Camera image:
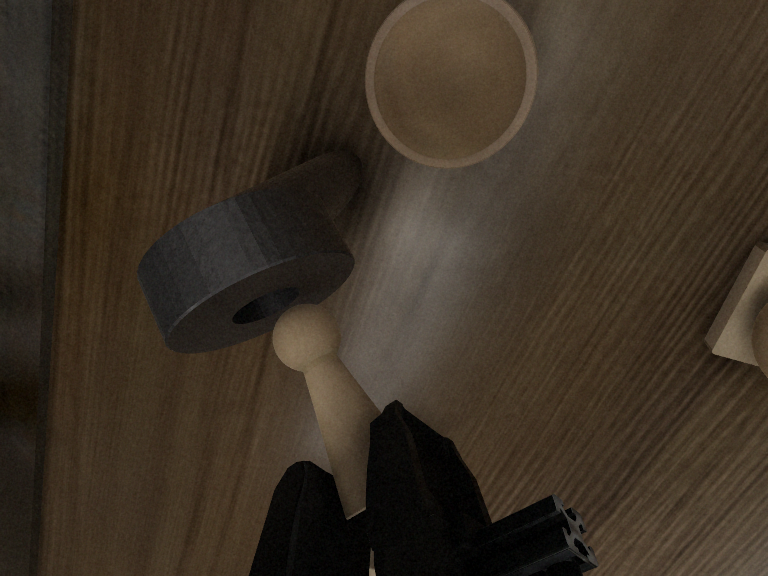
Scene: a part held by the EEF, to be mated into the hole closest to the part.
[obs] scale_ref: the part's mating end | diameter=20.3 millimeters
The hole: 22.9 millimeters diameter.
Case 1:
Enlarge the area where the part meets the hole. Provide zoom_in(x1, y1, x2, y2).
zoom_in(130, 180, 450, 500)
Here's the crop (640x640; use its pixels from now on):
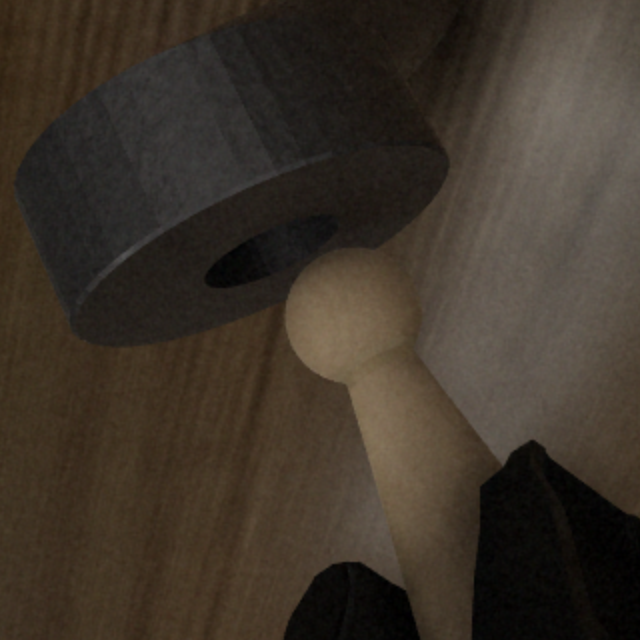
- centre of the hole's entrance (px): (273, 252)
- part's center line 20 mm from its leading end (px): (382, 371)
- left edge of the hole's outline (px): (206, 284)
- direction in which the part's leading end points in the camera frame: [-0.48, -0.81, 0.33]
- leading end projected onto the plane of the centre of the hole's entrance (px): (308, 224)
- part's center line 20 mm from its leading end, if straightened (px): (383, 374)

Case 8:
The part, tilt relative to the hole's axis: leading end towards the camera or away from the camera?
away

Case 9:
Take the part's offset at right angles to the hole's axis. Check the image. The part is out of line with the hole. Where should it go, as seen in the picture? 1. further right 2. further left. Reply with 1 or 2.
2

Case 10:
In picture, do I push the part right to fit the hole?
No

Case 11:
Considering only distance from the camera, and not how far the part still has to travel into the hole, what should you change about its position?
Move it farther from the camera

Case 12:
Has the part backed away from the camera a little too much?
No
